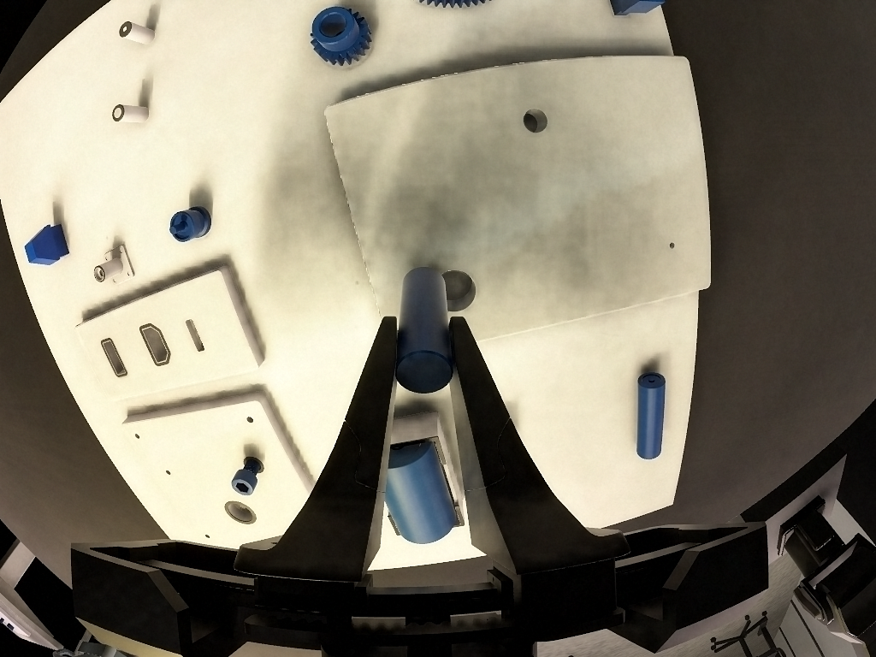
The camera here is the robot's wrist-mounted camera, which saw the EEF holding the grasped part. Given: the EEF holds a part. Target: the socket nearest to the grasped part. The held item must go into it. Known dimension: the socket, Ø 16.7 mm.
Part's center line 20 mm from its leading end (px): (423, 315)
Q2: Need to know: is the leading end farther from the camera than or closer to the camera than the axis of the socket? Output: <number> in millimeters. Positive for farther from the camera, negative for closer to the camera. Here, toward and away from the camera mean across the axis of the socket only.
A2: -5.0
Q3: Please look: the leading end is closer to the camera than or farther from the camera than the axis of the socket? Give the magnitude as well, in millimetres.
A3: 5.0 mm closer
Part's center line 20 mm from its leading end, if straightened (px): (422, 302)
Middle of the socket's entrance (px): (454, 291)
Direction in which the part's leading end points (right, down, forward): [-0.03, -0.58, 0.81]
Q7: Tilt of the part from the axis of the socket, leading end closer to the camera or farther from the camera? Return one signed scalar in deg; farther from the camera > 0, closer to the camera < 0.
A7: -13
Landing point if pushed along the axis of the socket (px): (423, 281)
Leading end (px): (423, 285)
